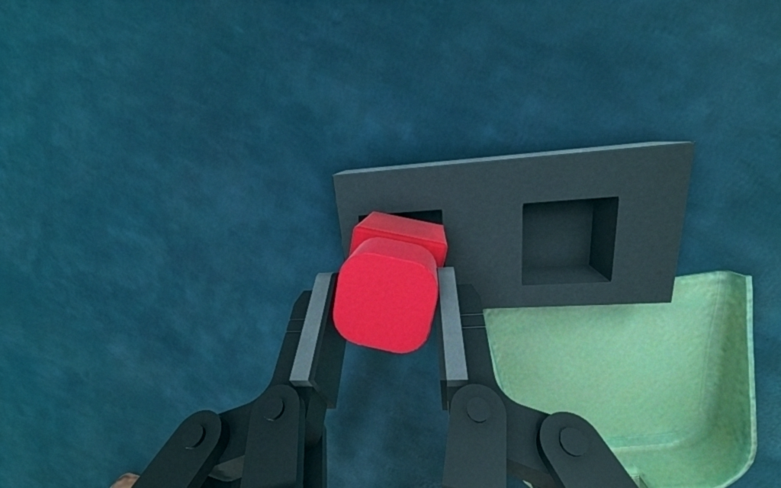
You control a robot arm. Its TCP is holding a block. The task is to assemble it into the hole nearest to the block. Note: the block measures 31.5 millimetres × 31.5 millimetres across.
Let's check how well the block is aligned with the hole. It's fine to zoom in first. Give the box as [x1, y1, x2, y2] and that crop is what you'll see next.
[280, 160, 490, 370]
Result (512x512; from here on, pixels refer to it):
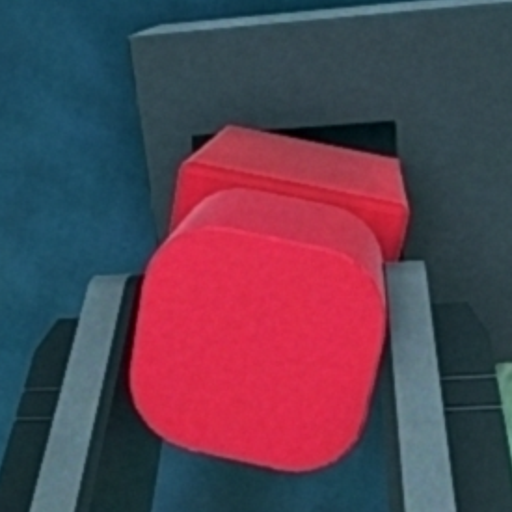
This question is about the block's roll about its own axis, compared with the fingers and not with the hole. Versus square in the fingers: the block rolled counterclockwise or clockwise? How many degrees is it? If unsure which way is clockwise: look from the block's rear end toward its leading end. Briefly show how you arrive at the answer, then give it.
Across its leading end, its midline runs from (211, 208) to (381, 242)
Square in the fingers, that would run from (210, 230) to (382, 220)
So it's rolled about 15° clockwise
Answer: Clockwise, 15 degrees
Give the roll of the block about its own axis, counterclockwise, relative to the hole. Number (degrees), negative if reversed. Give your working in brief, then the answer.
Across its leading end, its midline runs from (211, 208) to (381, 242)
Matched to the hole, that would run from (210, 230) to (382, 220)
So it's rolled about 15° clockwise
Answer: -15
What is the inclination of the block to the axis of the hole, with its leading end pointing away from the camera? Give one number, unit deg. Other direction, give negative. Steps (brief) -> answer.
If it were straight, the block would be seen about 19° from end-on
It's seen about 15° from end-on
Its rear end leans 19 - 15 = 4° toward the camera, so its leading end points away from the camera
Answer: 4
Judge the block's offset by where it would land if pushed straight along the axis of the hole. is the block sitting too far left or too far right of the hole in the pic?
too far left
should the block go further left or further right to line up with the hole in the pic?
further right
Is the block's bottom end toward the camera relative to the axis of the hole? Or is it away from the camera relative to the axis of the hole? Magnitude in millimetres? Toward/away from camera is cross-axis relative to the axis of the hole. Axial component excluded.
Toward, 1.3 mm
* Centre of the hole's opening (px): (300, 226)
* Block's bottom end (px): (295, 225)
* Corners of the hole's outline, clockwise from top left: (190, 135), (396, 120), (407, 313), (214, 321)
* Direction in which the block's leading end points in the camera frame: [0.11, -0.23, 0.97]
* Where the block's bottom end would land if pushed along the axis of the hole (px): (297, 218)
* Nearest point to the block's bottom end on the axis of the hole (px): (298, 233)
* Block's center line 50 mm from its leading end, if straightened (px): (260, 352)
